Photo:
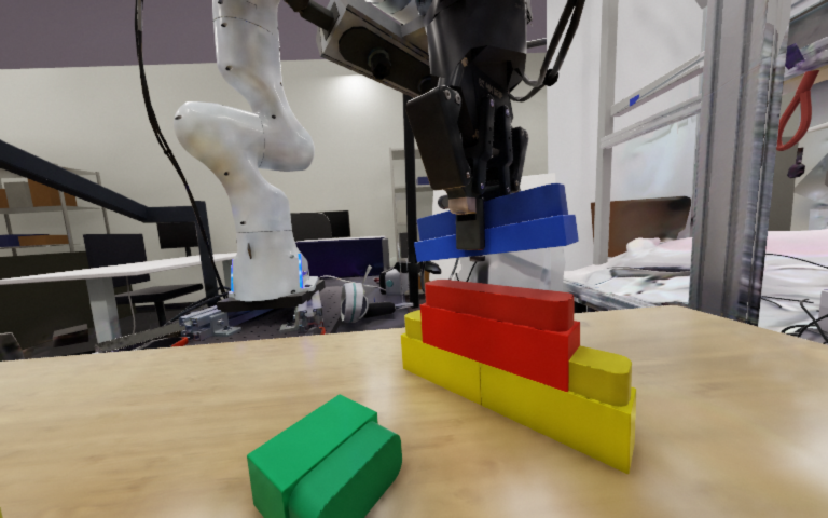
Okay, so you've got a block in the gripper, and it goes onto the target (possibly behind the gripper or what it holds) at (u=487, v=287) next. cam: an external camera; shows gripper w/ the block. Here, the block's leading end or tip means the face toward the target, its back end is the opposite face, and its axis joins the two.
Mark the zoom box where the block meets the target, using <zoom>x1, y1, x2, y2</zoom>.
<zoom>430, 160, 700, 430</zoom>
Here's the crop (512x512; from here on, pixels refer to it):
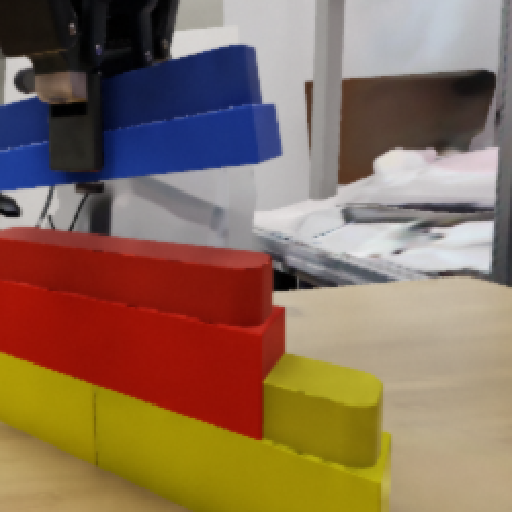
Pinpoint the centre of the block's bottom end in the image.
[104, 177]
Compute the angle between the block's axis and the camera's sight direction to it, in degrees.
87°
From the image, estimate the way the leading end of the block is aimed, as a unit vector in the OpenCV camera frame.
[0.16, 0.99, 0.04]
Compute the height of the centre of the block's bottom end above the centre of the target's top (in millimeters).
28.5 mm
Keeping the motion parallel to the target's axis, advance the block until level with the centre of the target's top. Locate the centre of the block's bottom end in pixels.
[107, 242]
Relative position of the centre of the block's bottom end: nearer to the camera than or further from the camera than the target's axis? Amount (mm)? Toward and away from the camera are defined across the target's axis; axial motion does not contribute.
Hard to tell from this view: probably between 13.0 mm nearer and 4.0 mm further. I'd look again from closer, or from another side.
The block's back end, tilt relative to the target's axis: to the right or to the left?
left
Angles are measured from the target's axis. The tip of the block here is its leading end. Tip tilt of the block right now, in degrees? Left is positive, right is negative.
-6°
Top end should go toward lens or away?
toward
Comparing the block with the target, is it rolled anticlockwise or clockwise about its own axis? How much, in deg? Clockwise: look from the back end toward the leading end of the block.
0°
